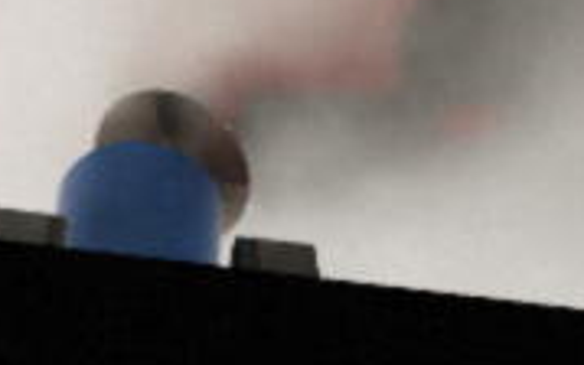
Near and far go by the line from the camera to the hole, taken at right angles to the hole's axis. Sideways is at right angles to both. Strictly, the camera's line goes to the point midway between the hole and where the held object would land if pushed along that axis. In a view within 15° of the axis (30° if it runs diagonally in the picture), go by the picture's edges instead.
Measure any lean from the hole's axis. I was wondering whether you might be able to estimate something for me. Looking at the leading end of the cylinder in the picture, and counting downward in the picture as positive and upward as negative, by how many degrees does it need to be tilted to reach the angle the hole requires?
+24°

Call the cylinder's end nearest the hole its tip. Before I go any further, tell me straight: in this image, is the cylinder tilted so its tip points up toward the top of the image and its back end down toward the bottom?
Yes

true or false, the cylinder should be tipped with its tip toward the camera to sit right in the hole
true

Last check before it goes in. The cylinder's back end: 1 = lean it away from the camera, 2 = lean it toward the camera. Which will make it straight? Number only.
1
